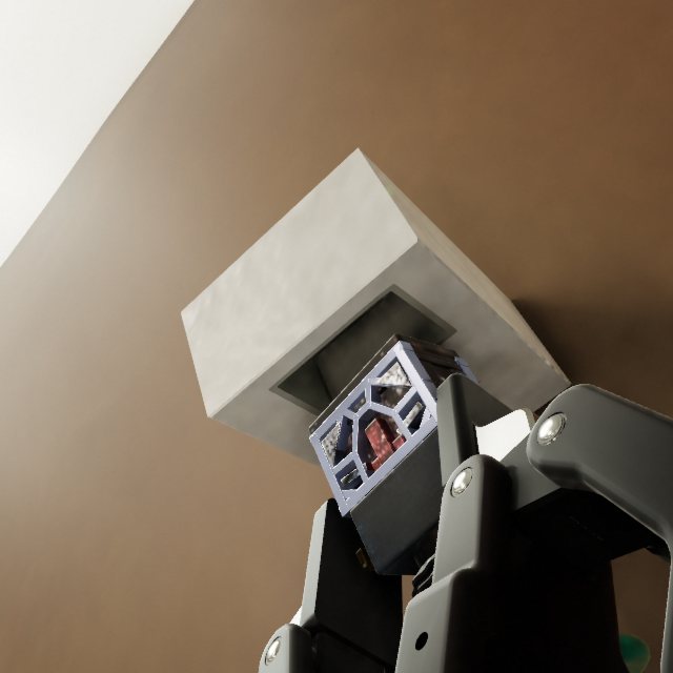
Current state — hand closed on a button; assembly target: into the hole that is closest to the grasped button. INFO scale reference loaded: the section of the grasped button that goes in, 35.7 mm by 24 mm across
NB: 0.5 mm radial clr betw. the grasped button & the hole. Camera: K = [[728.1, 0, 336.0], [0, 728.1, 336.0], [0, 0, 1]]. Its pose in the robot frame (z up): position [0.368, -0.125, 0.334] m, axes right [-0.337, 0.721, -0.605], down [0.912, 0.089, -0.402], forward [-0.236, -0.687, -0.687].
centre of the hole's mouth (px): [364, 359]
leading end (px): [380, 388]
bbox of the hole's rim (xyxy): [275, 287, 449, 421]
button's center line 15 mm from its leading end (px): [407, 436]
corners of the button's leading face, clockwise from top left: [397, 328], [455, 349], [366, 439], [304, 428]
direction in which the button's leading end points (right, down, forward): [-0.38, -0.69, 0.61]
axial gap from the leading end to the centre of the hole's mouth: 3.9 mm
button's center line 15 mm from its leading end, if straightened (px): [403, 435]
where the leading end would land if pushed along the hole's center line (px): [374, 377]

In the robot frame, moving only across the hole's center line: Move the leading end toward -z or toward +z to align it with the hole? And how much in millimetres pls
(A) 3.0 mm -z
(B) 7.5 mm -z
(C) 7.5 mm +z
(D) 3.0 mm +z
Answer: C

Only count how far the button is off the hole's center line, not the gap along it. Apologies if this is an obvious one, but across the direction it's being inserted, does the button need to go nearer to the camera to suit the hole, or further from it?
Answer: nearer

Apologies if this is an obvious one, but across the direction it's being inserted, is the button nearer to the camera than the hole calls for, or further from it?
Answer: further

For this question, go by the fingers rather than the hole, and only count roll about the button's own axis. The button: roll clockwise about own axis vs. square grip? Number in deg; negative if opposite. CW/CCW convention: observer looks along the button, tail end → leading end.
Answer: 1

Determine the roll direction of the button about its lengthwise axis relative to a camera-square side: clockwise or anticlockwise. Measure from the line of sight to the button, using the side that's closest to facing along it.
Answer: anticlockwise

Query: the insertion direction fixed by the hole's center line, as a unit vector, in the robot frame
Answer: [-0.67, -0.74, 0.00]

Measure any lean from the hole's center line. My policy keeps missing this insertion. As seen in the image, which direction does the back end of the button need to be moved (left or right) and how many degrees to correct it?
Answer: Left, 3 degrees

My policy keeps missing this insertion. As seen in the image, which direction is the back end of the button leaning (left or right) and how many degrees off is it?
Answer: Right, 3 degrees

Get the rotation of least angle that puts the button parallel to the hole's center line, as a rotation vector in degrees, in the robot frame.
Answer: [4, -3, -1]

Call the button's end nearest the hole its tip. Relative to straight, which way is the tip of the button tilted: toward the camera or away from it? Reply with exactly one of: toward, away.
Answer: toward

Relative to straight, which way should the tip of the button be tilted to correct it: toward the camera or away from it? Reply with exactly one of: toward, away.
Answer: away

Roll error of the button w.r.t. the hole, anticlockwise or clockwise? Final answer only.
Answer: anticlockwise

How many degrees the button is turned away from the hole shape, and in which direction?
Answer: 11° counterclockwise

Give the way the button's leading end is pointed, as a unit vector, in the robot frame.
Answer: [-0.65, -0.76, 0.09]
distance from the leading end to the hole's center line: 7.9 mm
